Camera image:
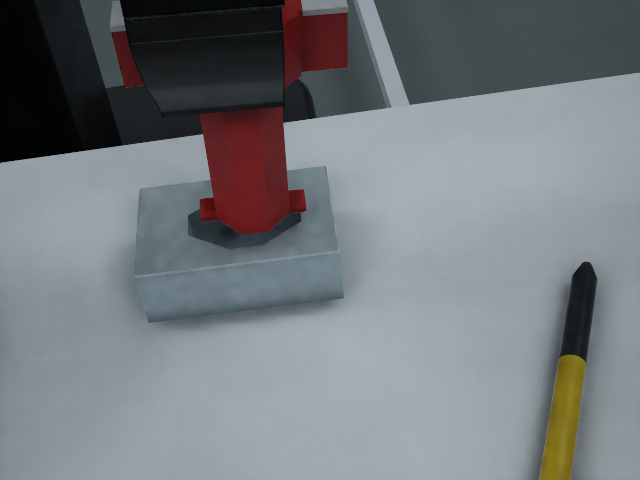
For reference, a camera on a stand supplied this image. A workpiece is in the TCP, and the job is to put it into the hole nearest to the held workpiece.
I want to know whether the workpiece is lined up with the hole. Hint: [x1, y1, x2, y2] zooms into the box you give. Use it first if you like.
[130, 50, 360, 280]
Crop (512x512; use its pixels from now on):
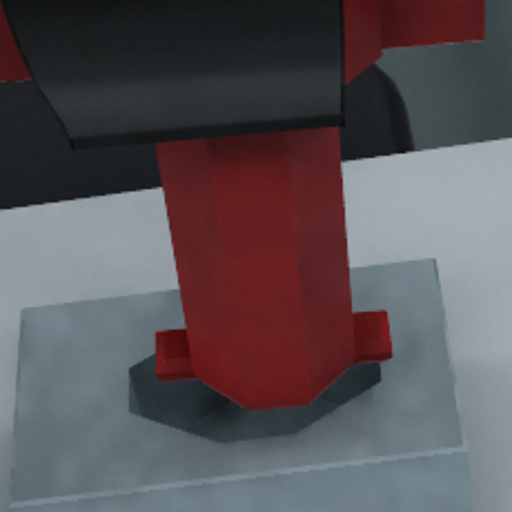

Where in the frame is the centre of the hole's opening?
x=253, y=374

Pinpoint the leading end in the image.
x=274, y=356

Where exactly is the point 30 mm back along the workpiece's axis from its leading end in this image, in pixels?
x=253, y=176

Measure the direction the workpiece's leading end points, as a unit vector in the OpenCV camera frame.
[0.02, 0.66, 0.75]

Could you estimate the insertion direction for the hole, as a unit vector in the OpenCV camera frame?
[0.07, 0.70, 0.71]

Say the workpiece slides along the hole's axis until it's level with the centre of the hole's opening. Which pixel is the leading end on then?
x=279, y=381

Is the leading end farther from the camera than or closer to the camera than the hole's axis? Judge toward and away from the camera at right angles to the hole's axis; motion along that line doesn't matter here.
Closer

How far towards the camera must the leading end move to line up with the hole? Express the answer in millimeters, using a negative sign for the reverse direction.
-2.1

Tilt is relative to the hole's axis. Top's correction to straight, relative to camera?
4° away from the camera.

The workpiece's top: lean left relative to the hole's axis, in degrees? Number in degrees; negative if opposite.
-2
